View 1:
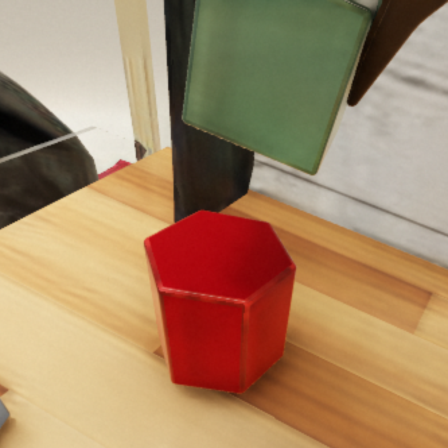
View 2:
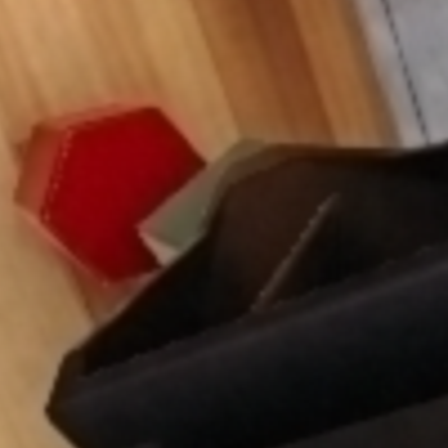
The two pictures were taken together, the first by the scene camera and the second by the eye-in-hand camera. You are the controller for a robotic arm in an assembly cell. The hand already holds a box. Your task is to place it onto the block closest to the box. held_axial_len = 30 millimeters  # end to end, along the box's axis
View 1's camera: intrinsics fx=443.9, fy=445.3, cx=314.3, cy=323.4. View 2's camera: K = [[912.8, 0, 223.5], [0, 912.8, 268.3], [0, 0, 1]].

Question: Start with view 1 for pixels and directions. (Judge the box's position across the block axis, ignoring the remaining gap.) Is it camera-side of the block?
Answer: No.

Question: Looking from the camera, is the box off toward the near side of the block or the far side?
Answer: Far side

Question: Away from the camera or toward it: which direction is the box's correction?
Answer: Toward the camera.

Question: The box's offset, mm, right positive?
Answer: 10.5 mm

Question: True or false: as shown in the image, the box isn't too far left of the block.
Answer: True

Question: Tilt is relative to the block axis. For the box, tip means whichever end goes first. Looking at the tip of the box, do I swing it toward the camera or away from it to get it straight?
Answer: Away

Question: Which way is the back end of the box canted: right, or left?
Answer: It's canted right.
